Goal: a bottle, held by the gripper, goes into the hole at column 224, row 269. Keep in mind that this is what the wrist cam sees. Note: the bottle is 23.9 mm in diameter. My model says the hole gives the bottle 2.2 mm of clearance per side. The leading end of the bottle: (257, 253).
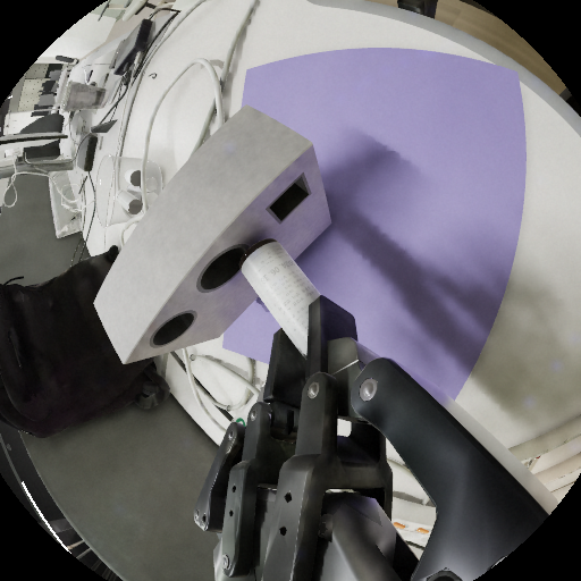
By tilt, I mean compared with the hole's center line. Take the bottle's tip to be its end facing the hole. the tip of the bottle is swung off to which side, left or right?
right
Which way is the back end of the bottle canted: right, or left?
It's canted left.
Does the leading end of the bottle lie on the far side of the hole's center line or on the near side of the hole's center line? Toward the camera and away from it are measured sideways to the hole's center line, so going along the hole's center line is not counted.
Far side
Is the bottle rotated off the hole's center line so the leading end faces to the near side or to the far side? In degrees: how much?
2 degrees to the far side
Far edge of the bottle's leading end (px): (262, 260)
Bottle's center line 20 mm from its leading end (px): (280, 283)
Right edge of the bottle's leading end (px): (275, 239)
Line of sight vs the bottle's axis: 65 degrees
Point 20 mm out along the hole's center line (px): (250, 299)
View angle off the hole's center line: 65 degrees
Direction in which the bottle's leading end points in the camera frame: [-0.59, -0.77, 0.22]
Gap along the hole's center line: 3 mm
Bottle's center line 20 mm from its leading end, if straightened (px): (283, 280)
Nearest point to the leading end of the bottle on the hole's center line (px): (228, 273)
